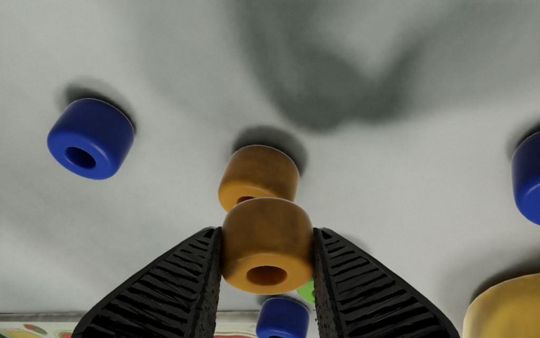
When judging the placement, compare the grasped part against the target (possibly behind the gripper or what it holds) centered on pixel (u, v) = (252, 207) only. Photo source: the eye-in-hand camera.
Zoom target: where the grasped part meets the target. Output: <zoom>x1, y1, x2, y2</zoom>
<zoom>180, 30, 440, 290</zoom>
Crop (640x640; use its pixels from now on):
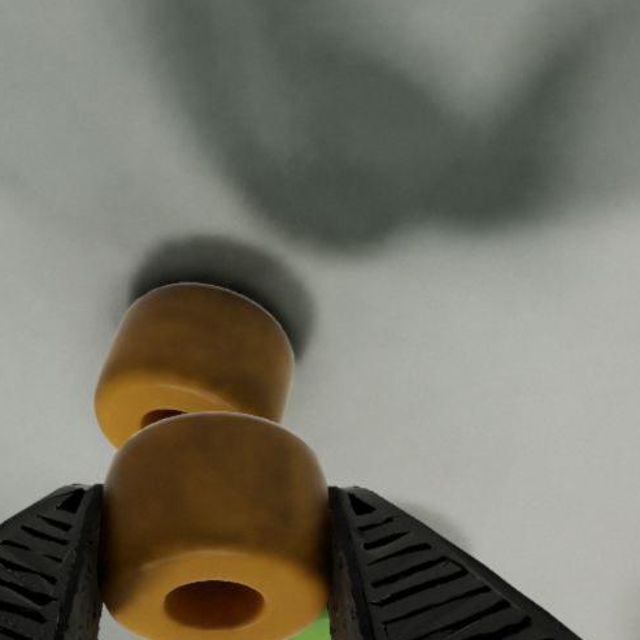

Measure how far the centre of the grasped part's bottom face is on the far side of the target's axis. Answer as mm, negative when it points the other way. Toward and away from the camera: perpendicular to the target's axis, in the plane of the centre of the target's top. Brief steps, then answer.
Leading end at (216, 468), target at (178, 436)
Gap along the axis ≈ 15.4 mm
Pushed straight on, it lands at (243, 375)
Its miss has a component of 77.3 px closer to the camera
Scale that way ≈ 4.18 px/mm
Offset = 77.3 / 4.18 = 18.5 mm
So: -18.5

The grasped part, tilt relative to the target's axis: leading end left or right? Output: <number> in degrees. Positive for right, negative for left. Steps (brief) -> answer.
Leading end at (216, 468)
10 mm back along its center line: (215, 537)
If it were straight, that would be at (196, 535)
The difference has a component of 19.0 px right
At about 8.3 px/mm, that's 19.0 / 8.3 = 2.3 mm
Its back end leans asin(2.3 / 10) = 13° that way, so its leading end points left
So: -13

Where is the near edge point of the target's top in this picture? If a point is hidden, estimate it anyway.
(193, 384)

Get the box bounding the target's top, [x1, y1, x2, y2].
[93, 378, 265, 488]

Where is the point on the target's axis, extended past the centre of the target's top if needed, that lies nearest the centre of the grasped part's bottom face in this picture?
(149, 524)
